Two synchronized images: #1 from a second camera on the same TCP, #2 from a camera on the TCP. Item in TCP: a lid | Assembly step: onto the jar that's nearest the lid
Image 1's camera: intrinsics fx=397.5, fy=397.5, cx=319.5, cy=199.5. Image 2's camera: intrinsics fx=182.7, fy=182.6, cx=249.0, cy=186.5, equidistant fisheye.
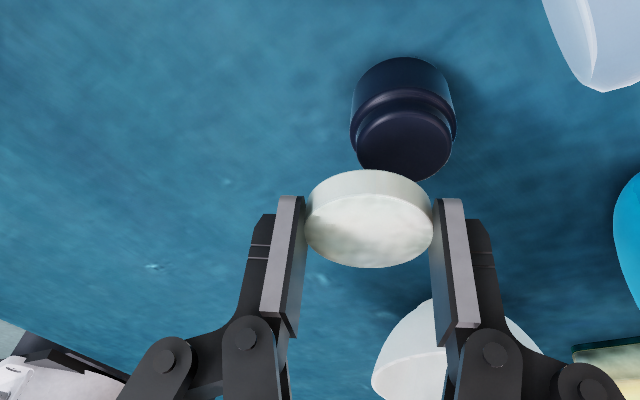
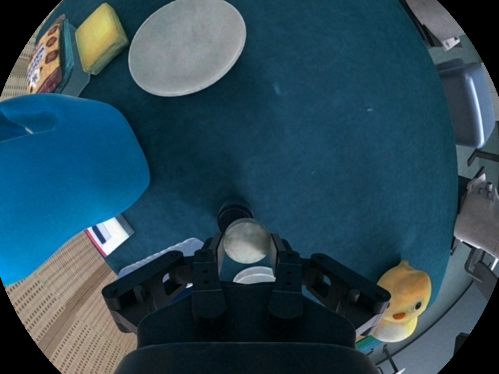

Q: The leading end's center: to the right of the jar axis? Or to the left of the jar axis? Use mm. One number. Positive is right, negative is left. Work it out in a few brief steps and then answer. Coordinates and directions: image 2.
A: Leading end at (247, 238), jar at (234, 226)
Gap along the axis ≈ 27.1 mm
Pushed straight on, it lands at (247, 225)
Its miss has a component of 12.2 px right
Scale that way ≈ 0.99 px/mm
Offset = 12.2 / 0.99 = 12.3 mm
So: 12.3

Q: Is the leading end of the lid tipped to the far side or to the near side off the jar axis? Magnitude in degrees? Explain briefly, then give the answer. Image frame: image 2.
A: Leading end at (247, 238)
10 mm back along its center line: (246, 244)
If it were straight, that would be at (247, 244)
The difference has a component of 0.8 px to the near side
At about 1.0 px/mm, that's 0.8 / 1.0 = 0.8 mm
Its back end leans asin(0.8 / 10) = 5° that way, so its leading end points to the far side
So: Far side, 5 deg

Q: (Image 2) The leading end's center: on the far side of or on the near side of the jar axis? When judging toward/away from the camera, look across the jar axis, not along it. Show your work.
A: Image 2: leading end at (247, 238), jar at (234, 226)
Image 1: leading end at (367, 210), jar at (403, 152)
Let g be the gap along the axis, d the offset away from image 2's camera, and s the offset to the right in image 2
s ≈ 12.4 mm
In image 2 it looks 9.5 mm out along the axis: 0.46 g + 0.88 d - 0.06 s = 9.5
In image 1 it looks 17.6 mm out along the axis: 0.64 g - 0.75 d - 0.14 s = 17.6
Solving: g = 27.2 mm, d = -2.6 mm
So: Near side
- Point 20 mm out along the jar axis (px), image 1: (406, 191)
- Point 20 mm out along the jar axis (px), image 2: (233, 236)
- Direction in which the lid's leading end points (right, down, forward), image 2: [-0.01, -0.18, 0.98]
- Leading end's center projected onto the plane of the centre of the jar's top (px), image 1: (368, 156)
